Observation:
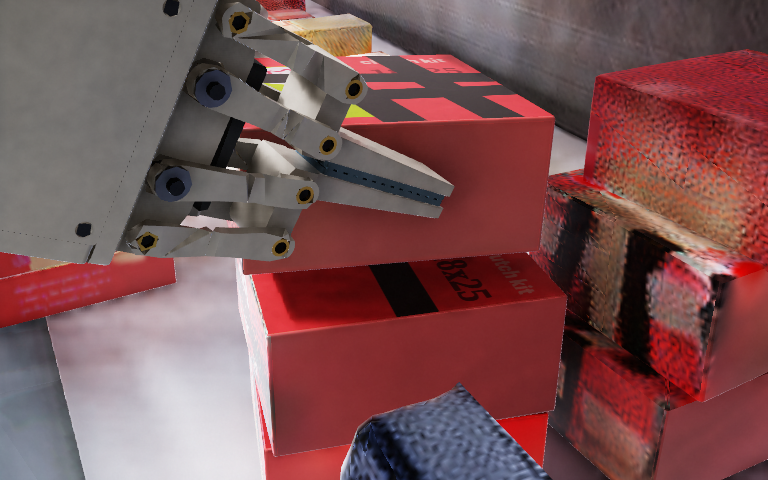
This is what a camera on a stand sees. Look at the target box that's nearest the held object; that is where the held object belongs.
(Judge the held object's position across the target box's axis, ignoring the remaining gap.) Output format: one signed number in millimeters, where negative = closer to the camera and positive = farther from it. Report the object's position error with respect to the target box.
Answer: 13.6

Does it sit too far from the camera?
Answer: Yes.

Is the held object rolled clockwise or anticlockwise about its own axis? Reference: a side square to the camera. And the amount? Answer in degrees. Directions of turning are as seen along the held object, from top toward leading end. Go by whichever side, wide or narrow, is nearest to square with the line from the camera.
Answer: Anticlockwise, 15°

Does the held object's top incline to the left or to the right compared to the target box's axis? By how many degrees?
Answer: Right, 2°

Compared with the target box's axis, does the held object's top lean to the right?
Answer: Yes

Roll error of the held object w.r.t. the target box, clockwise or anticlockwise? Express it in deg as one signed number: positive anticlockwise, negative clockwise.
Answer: 1

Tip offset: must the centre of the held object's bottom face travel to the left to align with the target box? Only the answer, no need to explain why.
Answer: No

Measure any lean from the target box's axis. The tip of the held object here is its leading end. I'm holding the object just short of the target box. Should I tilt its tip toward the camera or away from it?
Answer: Away from the camera.

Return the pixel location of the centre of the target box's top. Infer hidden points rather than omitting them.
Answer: (383, 248)

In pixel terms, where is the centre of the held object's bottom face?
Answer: (360, 209)

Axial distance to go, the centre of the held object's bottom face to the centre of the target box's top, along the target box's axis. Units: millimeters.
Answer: 12.3 mm

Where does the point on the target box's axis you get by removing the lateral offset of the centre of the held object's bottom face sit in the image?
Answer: (383, 222)

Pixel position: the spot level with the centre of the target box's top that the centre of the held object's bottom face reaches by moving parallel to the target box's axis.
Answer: (360, 234)
